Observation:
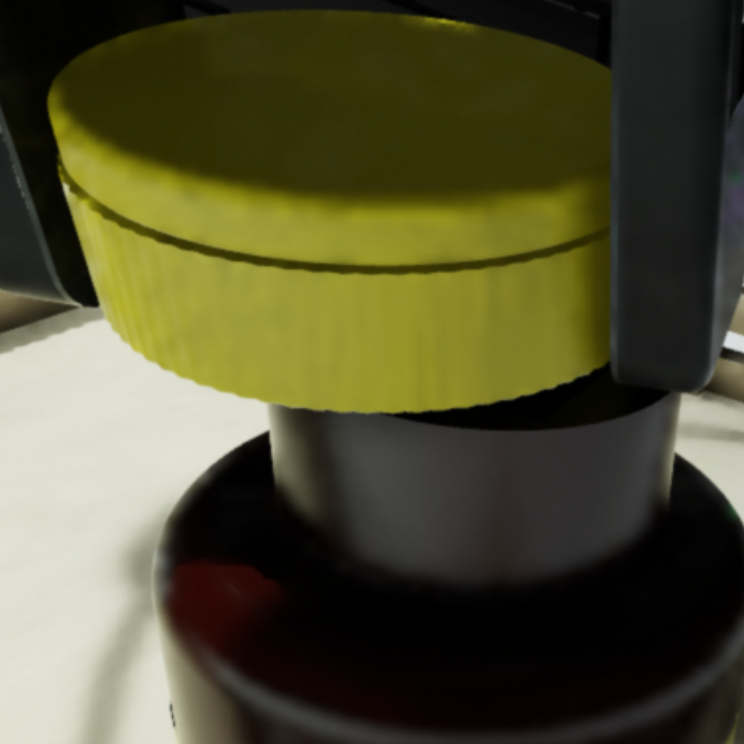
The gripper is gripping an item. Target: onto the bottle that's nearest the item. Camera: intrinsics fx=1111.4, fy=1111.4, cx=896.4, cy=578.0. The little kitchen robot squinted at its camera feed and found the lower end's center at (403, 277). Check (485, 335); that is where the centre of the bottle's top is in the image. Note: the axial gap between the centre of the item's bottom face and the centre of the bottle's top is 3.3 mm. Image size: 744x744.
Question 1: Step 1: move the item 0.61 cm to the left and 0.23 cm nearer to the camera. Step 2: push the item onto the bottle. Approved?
Not yet. That move goes the wrong way. Tilt the item's tail end 5° to the right and 5° further from the camera, pivoting on its lower end. Move the item 0.61 cm to the right and 0.23 cm nearer to the camera. Then slide it straight on.
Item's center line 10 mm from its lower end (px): (385, 150)
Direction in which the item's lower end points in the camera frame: [-0.15, 0.76, 0.63]
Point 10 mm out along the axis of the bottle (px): (487, 213)
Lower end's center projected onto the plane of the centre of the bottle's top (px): (404, 317)
